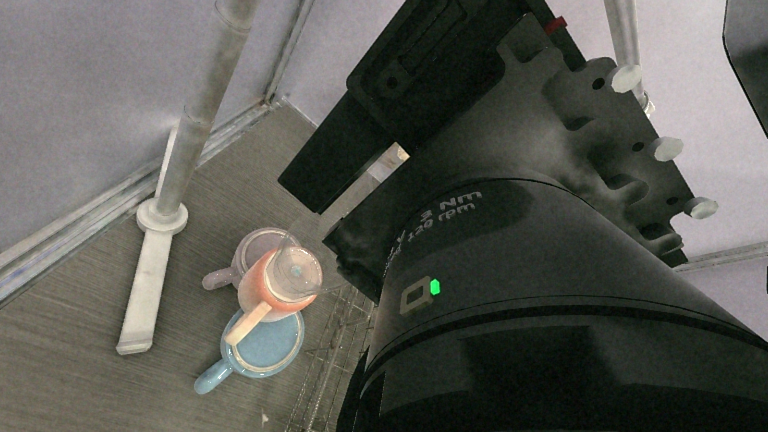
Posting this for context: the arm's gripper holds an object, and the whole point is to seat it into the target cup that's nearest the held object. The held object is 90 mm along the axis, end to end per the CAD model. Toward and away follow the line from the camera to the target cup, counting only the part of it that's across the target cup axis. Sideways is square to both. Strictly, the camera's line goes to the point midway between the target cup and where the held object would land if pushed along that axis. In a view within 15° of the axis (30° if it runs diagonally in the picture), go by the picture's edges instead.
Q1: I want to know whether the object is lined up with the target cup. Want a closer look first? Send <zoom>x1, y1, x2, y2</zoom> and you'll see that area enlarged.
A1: <zoom>230, 170, 400, 340</zoom>
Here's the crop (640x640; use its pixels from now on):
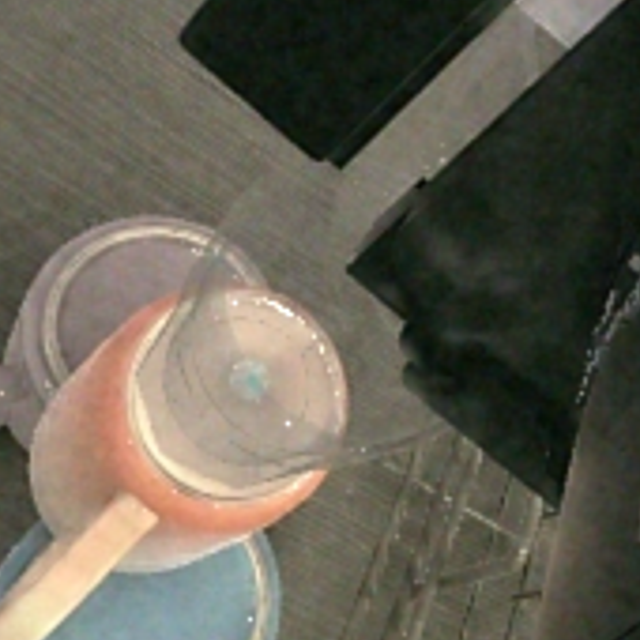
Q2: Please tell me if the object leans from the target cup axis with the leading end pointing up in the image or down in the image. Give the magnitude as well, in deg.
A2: Up, 1°
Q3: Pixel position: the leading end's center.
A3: (448, 275)
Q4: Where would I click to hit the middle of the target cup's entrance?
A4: (369, 293)
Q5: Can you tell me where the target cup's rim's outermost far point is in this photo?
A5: (461, 232)
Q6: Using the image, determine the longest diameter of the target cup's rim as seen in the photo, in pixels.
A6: 290 px
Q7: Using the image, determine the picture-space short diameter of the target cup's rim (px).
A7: 248 px
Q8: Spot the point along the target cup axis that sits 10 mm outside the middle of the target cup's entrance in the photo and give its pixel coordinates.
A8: (387, 280)
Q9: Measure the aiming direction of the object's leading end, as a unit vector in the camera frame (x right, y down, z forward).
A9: [-0.62, 0.39, 0.68]
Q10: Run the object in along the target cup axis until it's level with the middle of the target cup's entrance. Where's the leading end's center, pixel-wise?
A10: (384, 317)
